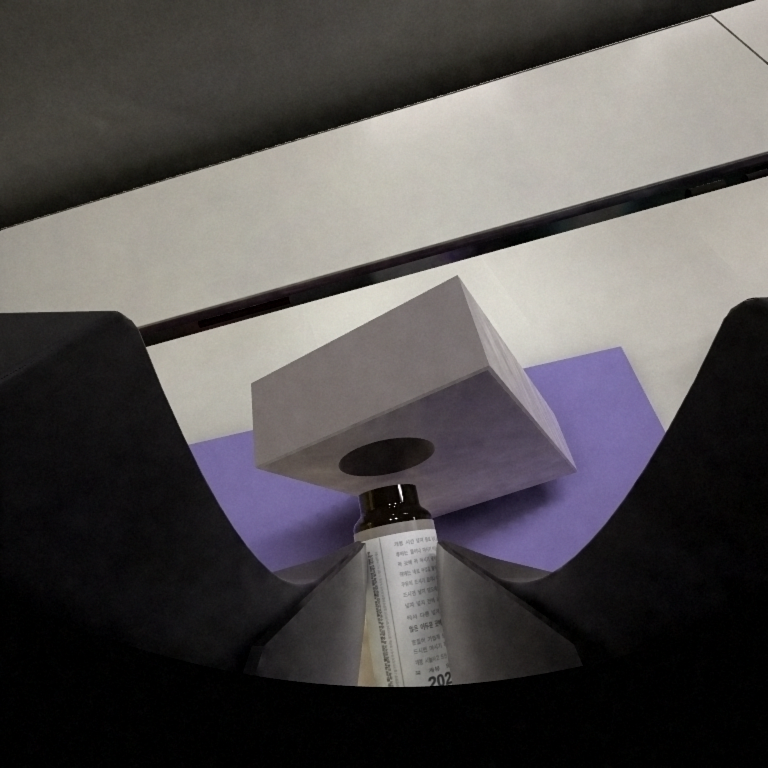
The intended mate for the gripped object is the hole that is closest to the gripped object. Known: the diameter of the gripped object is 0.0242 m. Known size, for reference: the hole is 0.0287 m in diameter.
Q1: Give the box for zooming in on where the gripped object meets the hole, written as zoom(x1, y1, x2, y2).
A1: zoom(190, 338, 620, 768)
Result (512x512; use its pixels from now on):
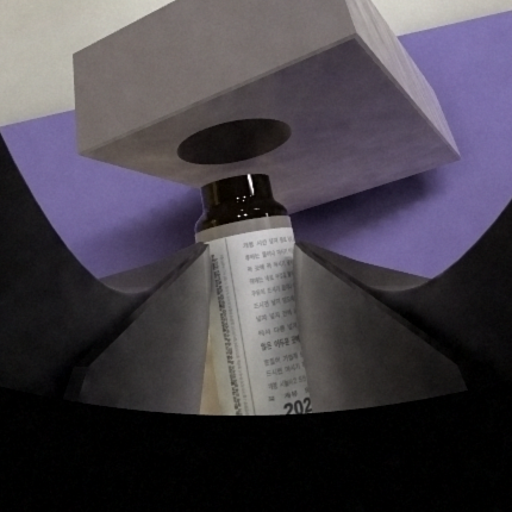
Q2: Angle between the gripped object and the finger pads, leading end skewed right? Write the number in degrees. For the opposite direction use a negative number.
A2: -9.7
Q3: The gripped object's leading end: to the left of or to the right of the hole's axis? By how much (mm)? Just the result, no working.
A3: Left, 1.9 mm
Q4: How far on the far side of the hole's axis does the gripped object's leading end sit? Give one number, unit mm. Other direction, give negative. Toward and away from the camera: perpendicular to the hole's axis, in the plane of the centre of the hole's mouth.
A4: 11.5
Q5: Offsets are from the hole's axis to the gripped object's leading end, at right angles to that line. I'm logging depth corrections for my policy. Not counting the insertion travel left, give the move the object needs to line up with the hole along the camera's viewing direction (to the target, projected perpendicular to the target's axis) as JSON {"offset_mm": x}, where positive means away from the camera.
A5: {"offset_mm": -11.5}
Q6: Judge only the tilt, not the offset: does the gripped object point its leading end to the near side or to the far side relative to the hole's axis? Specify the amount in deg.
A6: Near side, 5.9°
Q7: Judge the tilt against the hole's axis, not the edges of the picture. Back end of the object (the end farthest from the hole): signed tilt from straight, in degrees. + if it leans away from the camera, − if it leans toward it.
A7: 5.9°
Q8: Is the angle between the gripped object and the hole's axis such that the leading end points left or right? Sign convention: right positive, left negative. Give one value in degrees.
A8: 0.6
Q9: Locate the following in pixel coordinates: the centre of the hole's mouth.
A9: [234, 143]
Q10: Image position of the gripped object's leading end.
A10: [234, 183]
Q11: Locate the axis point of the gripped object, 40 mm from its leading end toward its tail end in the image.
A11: [265, 356]
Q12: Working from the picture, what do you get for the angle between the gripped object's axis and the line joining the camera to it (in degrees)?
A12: 79.7°
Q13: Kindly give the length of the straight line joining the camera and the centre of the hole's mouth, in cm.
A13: 13.6 cm
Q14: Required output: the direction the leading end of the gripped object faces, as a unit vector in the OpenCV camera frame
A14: [-0.18, -0.90, 0.40]
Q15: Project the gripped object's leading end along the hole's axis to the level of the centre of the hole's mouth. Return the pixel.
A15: [230, 159]
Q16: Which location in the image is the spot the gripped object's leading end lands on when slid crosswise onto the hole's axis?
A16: [239, 168]
